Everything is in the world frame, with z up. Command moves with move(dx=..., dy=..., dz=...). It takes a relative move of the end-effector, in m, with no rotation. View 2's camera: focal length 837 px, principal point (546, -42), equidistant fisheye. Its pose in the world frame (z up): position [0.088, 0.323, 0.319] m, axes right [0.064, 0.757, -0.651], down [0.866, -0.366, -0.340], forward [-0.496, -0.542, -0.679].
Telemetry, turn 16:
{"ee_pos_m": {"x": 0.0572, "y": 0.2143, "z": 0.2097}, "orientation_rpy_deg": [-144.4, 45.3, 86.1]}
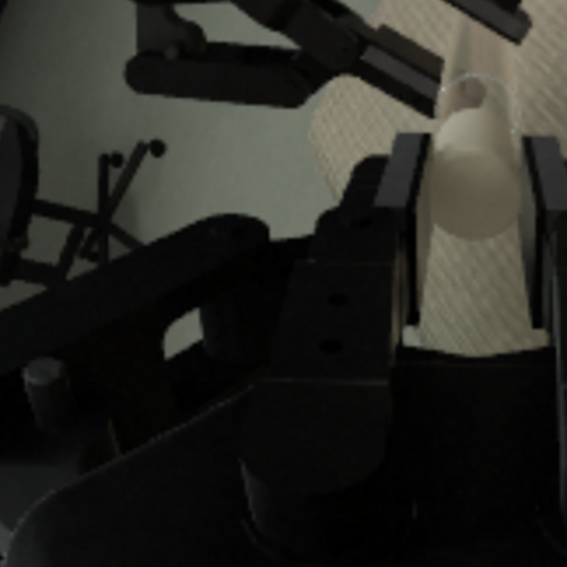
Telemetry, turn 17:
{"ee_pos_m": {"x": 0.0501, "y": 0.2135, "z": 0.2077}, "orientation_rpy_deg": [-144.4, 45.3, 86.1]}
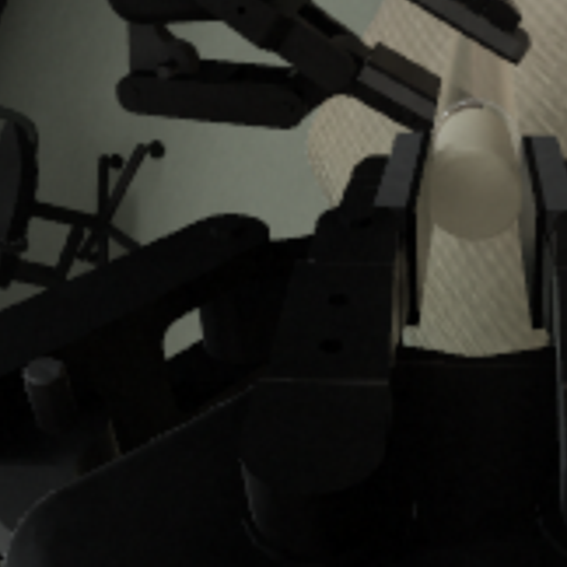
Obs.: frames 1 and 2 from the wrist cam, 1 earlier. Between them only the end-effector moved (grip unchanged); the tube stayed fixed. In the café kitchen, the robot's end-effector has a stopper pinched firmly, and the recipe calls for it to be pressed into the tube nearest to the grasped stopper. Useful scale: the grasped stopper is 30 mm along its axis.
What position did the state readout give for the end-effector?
{"x": 0.0501, "y": 0.2135, "z": 0.2077}
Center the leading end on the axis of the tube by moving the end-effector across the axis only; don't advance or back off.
move(dx=0.0016, dy=-0.0009, dz=-0.0009)
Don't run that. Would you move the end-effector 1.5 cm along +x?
move(dx=0.0150, dy=0.0000, dz=0.0000)
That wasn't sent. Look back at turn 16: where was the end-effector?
{"x": 0.0572, "y": 0.2143, "z": 0.2097}
